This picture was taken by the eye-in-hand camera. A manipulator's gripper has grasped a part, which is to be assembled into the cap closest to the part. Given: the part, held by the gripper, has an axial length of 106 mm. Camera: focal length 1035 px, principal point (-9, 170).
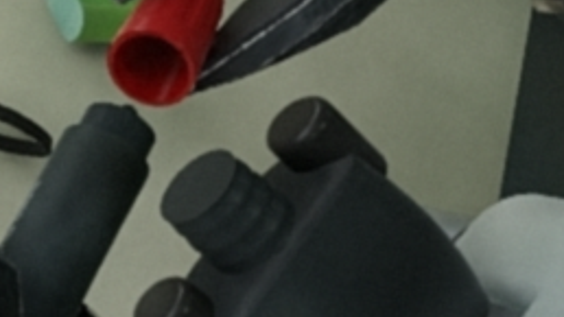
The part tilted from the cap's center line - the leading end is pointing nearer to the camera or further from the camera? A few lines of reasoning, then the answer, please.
Leading end at (131, 106)
30 mm back along its center line: (65, 227)
If it were straight, that would be at (81, 201)
The difference has a component of 38.2 px further from the camera
At about 3.67 px/mm, that's 38.2 / 3.67 = 10.4 mm
Its tail end leans asin(10.4 / 30) = 20° that way, so its leading end points nearer to the camera
So: nearer

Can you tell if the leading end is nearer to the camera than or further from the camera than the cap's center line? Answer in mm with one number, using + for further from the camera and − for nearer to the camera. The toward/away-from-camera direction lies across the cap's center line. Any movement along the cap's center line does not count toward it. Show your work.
Leading end at (131, 106), cap at (150, 68)
Gap along the axis ≈ 12.8 mm
Pushed straight in, it lands at (149, 71)
Its miss has a component of 2.6 px further from the camera
Scale that way ≈ 3.8 px/mm
Offset = 2.6 / 3.8 = 0.7 mm
So: +0.7
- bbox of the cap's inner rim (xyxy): [112, 35, 189, 101]
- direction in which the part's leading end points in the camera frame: [0.47, -0.79, 0.39]
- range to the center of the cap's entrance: 22.1 cm
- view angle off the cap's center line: 38°
